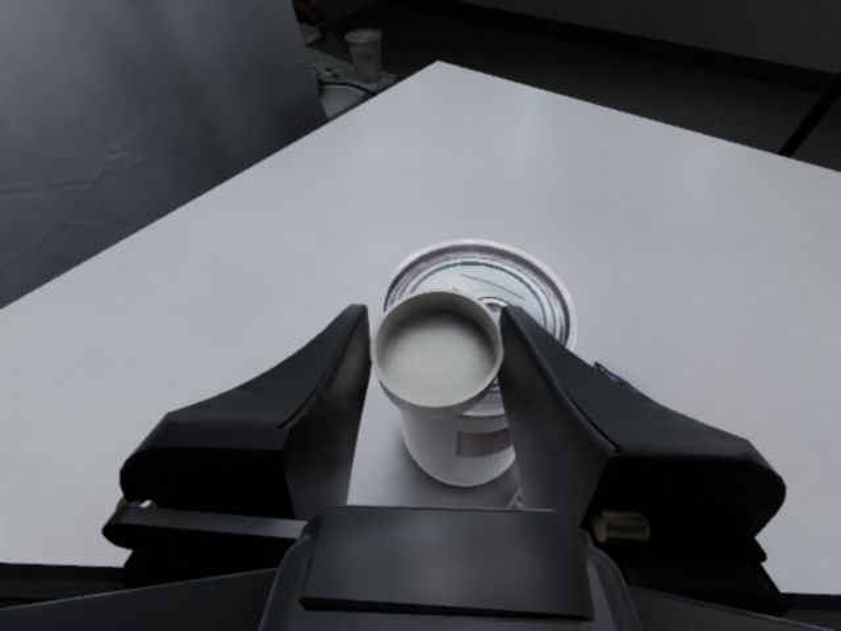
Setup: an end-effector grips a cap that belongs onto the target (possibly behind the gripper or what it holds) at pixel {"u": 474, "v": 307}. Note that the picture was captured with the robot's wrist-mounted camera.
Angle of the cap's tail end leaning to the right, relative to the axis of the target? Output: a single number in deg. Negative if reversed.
+1

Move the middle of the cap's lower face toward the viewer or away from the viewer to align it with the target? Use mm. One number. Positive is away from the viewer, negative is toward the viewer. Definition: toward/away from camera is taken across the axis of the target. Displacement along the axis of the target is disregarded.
+28.3

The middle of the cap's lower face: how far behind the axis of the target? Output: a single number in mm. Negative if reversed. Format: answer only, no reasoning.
-28.3

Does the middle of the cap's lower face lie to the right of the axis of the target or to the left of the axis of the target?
left
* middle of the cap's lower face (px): x=436, y=360
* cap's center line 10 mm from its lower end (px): x=437, y=343
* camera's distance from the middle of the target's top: 14.2 cm
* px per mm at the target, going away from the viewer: 2.1
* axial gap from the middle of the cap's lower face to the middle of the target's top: 8.3 mm
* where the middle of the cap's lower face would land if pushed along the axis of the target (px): x=437, y=373
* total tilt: 1°
